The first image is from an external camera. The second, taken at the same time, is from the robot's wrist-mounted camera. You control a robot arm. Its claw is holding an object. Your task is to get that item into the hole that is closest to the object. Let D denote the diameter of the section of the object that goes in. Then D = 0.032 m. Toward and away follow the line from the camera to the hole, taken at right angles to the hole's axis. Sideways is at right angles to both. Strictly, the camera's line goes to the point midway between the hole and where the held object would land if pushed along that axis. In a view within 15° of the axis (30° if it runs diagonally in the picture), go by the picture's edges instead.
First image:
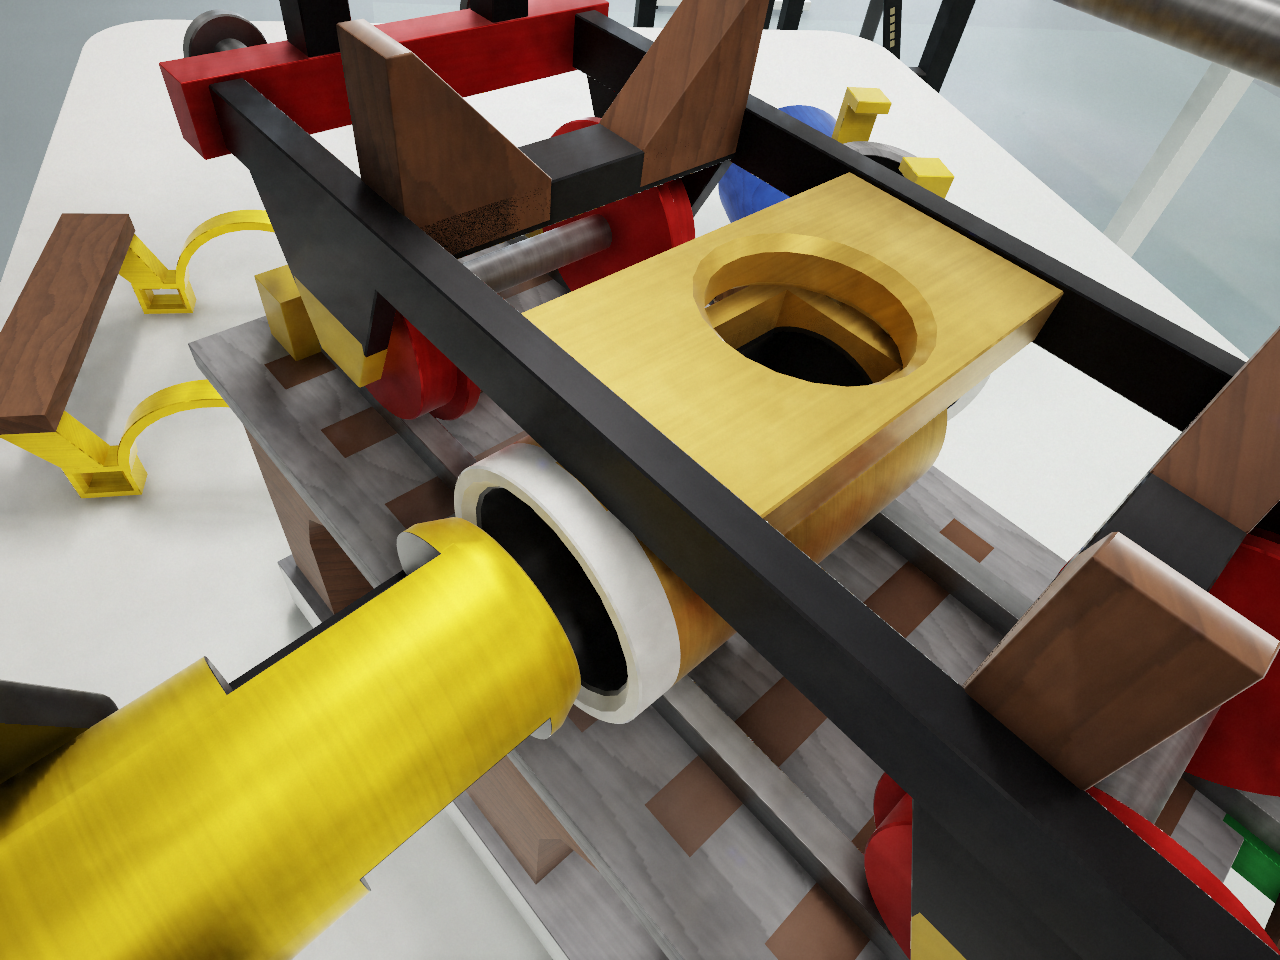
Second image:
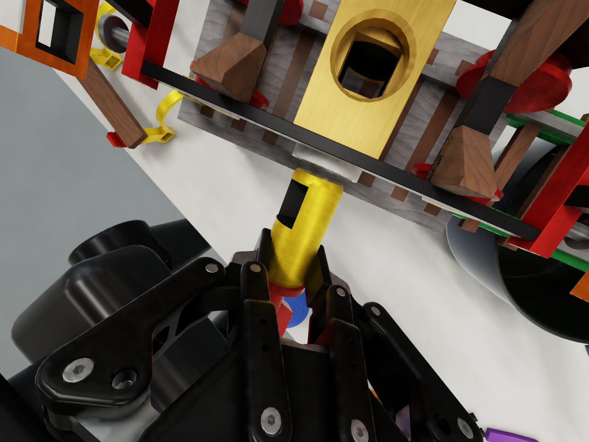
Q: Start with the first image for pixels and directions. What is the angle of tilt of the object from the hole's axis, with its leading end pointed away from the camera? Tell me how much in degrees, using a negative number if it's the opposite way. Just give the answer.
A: -1.2
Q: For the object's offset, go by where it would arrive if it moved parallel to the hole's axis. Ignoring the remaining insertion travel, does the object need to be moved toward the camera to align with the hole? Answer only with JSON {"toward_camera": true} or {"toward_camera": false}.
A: {"toward_camera": false}
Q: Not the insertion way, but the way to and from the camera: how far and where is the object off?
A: 2.2 mm too close to the camera
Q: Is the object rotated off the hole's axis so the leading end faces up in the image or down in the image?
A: up
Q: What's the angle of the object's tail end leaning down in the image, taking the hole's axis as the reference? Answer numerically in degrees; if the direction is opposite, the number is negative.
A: 2.3
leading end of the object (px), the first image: x=510, y=607
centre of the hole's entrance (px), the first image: x=540, y=597
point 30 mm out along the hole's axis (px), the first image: x=339, y=734
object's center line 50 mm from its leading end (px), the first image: x=116, y=898
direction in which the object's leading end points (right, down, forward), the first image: [0.71, -0.51, 0.48]
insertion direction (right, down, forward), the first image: [0.73, -0.47, 0.50]
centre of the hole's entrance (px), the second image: x=324, y=168
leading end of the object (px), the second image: x=320, y=176
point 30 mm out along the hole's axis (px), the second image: x=303, y=214
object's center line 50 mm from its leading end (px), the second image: x=290, y=250
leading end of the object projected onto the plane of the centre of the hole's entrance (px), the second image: x=324, y=168
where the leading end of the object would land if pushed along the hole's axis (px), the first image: x=540, y=587
